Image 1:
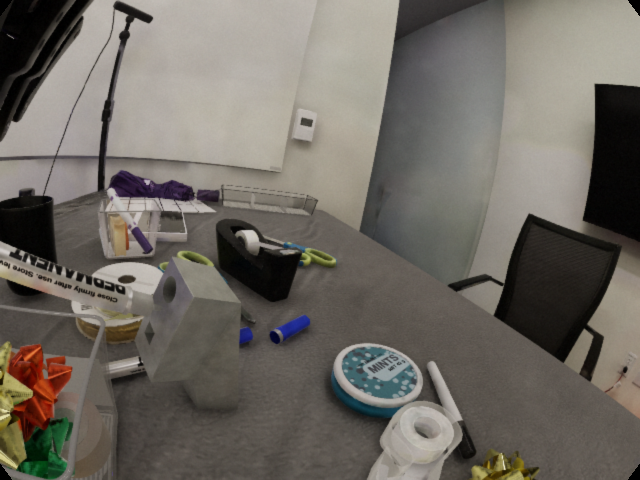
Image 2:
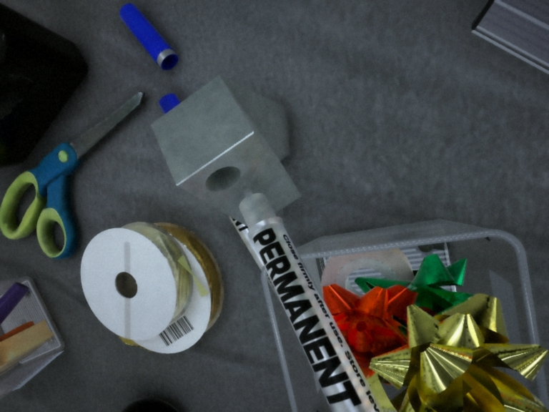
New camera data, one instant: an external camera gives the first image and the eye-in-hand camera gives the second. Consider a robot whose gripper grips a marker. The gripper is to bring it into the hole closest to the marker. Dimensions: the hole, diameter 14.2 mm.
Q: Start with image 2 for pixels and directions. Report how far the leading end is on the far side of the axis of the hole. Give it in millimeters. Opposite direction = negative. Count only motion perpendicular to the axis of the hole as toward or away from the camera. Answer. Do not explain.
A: +9.1
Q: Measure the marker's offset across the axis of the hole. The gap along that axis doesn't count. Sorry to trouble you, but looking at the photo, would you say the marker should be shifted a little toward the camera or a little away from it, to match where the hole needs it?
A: toward
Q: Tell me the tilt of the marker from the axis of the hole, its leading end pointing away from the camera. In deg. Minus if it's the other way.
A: +5
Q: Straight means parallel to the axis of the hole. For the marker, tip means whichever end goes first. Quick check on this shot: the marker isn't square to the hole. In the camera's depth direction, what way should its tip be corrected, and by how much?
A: Toward the camera, 5°
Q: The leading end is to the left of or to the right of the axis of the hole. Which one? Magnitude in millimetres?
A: right, 6.0 mm
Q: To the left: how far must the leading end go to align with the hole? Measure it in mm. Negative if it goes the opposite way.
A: +6.0
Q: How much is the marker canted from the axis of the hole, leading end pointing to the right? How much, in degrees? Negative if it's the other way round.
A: +2
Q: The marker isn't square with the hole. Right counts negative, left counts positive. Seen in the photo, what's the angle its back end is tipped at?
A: 2°
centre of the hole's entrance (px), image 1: [169, 289]
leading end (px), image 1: [161, 308]
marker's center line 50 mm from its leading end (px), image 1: [71, 284]
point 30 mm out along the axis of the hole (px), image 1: [116, 279]
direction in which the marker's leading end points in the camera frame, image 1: [0.43, 0.33, 0.84]
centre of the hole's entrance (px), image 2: [223, 179]
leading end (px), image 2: [244, 186]
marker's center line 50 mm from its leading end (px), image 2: [301, 300]
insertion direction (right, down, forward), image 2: [-0.45, -0.79, 0.42]
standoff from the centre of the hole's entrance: 1.9 mm
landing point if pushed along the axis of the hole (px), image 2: [242, 183]
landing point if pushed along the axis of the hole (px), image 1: [164, 308]
